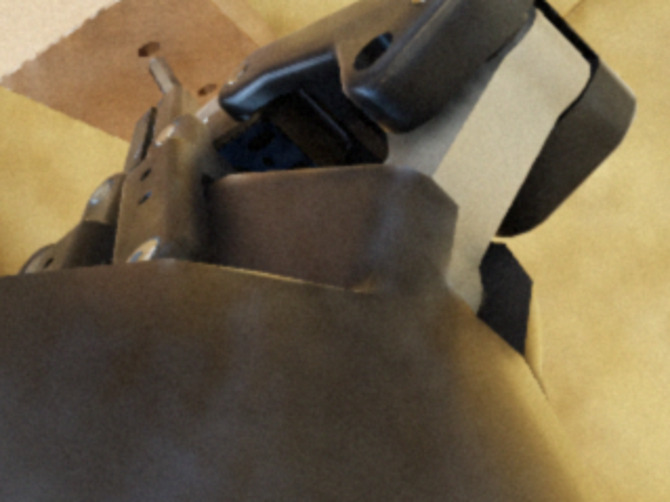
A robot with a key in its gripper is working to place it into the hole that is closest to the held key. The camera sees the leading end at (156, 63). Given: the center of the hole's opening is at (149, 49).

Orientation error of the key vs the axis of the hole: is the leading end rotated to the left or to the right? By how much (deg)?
5° left

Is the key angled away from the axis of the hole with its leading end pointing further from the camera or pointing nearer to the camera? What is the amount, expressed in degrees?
Hard to tell from this view: somewhere between 11° nearer and 17° further. I'd look again from closer, or from another side.

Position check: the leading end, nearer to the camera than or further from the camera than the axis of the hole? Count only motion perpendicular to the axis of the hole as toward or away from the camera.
further
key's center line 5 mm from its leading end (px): (164, 76)
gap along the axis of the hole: 2.3 mm
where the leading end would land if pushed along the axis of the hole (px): (152, 56)
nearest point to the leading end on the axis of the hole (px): (152, 56)
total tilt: 9°
